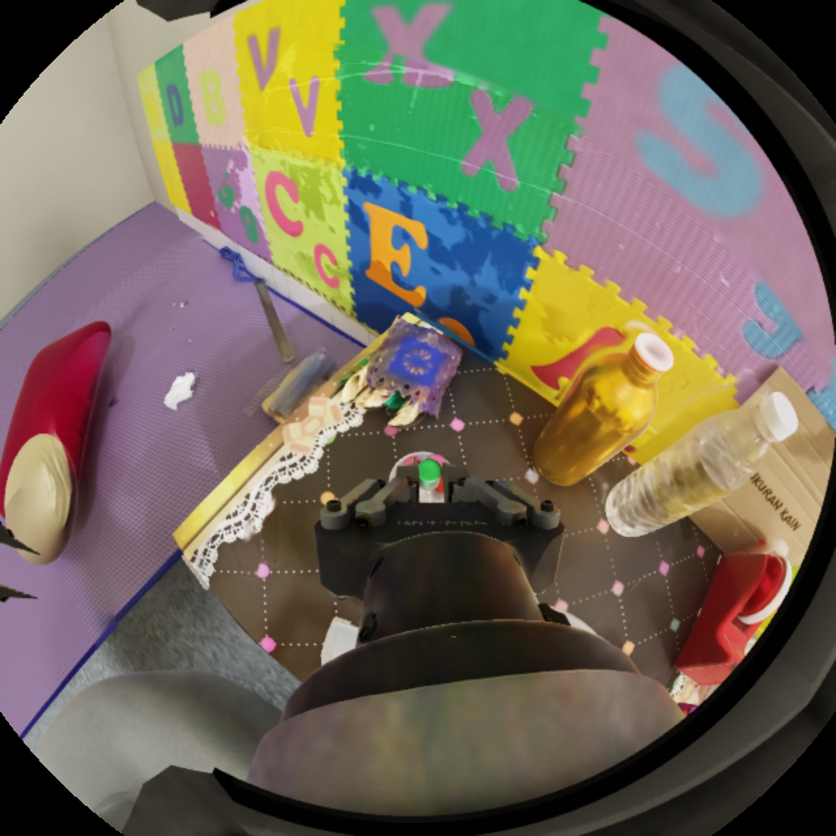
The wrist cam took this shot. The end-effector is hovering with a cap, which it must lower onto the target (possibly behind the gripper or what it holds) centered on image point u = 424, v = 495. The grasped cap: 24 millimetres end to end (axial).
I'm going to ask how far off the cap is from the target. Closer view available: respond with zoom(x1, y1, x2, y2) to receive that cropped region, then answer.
zoom(390, 390, 530, 530)
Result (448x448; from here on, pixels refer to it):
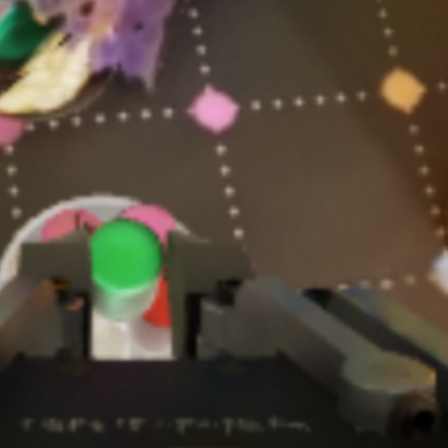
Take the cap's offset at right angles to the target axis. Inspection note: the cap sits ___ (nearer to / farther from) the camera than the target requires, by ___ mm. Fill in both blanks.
Farther from, 1.8 mm
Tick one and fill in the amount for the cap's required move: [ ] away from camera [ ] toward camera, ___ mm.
Toward camera, 1.8 mm
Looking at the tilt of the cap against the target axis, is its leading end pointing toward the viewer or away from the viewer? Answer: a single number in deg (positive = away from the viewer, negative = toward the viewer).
4
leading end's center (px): (119, 286)
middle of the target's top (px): (109, 334)
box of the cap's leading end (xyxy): [83, 251, 156, 321]
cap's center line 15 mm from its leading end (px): (123, 266)
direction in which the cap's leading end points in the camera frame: [-0.02, 0.44, 0.90]
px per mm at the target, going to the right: 4.1
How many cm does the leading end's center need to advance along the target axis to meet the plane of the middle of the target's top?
Hard to tell at this size: about 1.70 to 4.60 cm. A closer look would settle it.
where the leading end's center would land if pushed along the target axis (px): (110, 327)
